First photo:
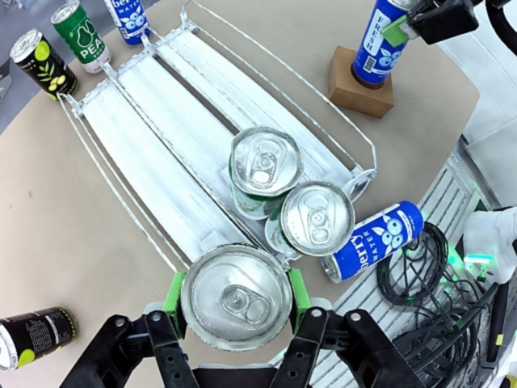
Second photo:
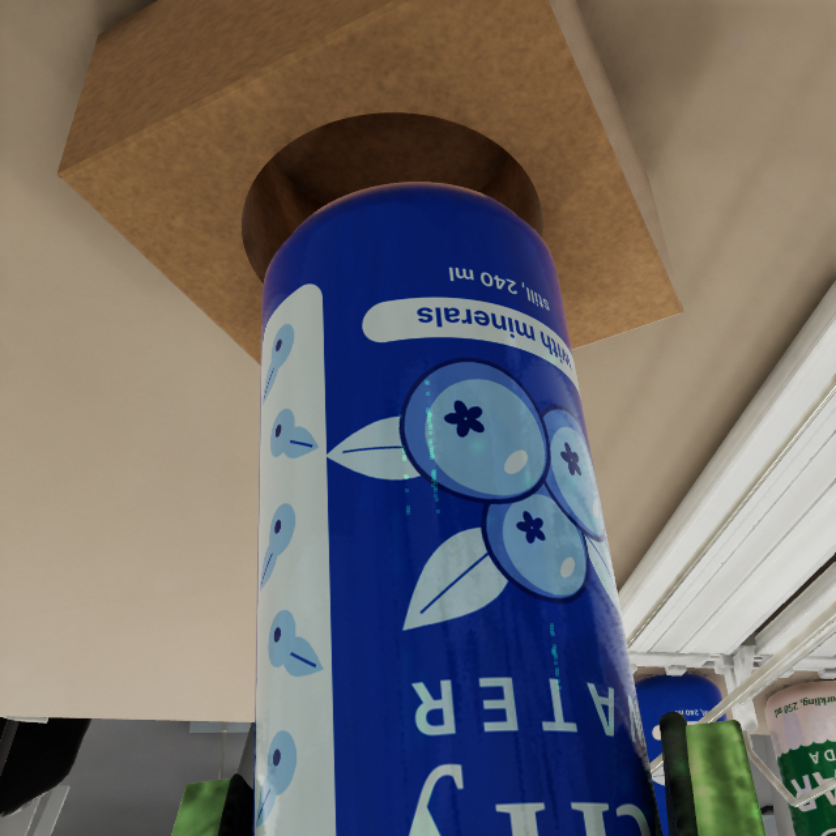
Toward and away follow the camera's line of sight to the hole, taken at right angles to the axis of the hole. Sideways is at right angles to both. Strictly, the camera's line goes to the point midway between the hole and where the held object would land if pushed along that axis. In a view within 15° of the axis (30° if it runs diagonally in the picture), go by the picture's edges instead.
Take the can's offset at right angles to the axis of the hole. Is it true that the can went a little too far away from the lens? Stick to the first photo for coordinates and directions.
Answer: No
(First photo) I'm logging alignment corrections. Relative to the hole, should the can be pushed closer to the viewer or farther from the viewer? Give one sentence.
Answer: It should be pushed farther from the viewer.
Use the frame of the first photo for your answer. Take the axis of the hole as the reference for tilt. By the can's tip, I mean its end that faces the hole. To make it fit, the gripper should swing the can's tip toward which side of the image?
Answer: Left
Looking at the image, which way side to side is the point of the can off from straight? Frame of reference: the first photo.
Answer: Right
